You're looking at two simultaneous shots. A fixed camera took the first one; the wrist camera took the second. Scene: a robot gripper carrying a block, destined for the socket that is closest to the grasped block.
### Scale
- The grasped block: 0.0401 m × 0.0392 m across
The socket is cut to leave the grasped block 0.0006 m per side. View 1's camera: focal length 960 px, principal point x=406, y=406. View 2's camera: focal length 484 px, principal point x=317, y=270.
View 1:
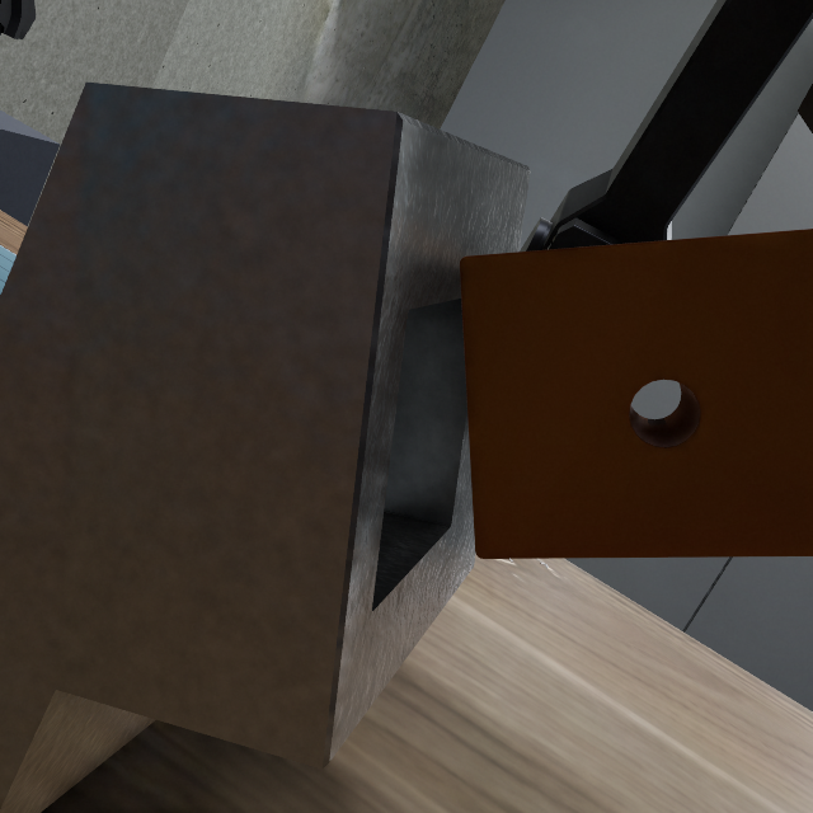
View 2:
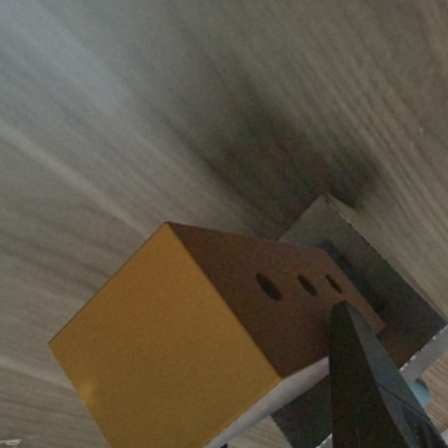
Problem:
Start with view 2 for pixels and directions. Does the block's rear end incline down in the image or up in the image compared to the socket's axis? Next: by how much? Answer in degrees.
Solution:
10° down

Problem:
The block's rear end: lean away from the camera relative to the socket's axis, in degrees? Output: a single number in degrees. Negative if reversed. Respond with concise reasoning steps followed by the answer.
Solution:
Leading end at x=317, y=318
50 mm back along its center line: x=265, y=331
If it were straight, that would be at x=255, y=297
The difference has a component of 20.0 px closer to the camera
At about 2.81 px/mm, that's 20.0 / 2.81 = 7.1 mm
Its rear end leans asin(7.1 / 50) = 8° that way, so its leading end points farther from the camera
Answer: -8

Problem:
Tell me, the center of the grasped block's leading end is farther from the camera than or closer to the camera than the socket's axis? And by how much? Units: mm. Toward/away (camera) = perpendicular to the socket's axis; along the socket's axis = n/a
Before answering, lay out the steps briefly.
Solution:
View 2: leading end at x=317, y=318, socket at x=321, y=303
View 1: leading end at x=487, y=399, socket at x=433, y=435
Let g be the gap along the axis, d the offset away from view 2's camera, and s the offset downward in view 2
s ≈ 6.2 mm
In view 2 it looks -0.9 mm out along the axis: 0.41 g + 0.91 d - 0.03 s = -0.9
In view 1 it looks 6.9 mm out along the axis: 0.97 g + 0.16 d + 0.18 s = 6.9
Solving: g = 6.6 mm, d = -3.7 mm
Answer: 3.7 mm closer

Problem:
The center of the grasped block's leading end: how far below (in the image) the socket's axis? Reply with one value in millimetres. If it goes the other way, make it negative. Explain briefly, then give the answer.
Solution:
Leading end at x=317, y=318, socket at x=321, y=303
Gap along the axis ≈ 6.6 mm
Pushed straight in, it lands at x=324, y=320
Its miss has a component of 15.0 px down in the image
Scale that way ≈ 2.41 px/mm
Offset = 15.0 / 2.41 = 6.2 mm
Answer: 6.2

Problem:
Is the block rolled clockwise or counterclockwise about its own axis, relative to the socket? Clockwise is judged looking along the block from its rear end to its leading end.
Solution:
Clockwise

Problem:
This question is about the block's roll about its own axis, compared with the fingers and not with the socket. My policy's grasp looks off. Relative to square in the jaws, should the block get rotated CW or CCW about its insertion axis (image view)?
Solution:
CW

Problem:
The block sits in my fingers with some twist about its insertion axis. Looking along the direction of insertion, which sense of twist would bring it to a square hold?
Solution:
Clockwise
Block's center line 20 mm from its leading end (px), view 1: x=625, y=392
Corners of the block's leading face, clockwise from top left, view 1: x=458, y=256, x=497, y=274, x=510, y=505, x=474, y=560
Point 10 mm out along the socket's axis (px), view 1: x=498, y=448
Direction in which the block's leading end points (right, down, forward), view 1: [-0.97, 0.04, 0.22]
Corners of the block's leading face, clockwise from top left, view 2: x=254, y=311, x=324, y=248, x=386, y=325, x=311, y=387
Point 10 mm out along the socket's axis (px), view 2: x=312, y=299
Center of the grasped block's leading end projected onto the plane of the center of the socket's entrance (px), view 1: x=445, y=391

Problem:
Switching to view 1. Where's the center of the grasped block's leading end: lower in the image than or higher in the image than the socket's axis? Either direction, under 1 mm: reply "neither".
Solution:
Higher

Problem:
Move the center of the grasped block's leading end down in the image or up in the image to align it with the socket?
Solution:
Down

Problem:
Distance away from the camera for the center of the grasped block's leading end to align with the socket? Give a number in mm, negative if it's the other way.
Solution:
-2.5

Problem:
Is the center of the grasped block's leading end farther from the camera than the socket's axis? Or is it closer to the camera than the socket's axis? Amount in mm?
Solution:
2.5 mm farther
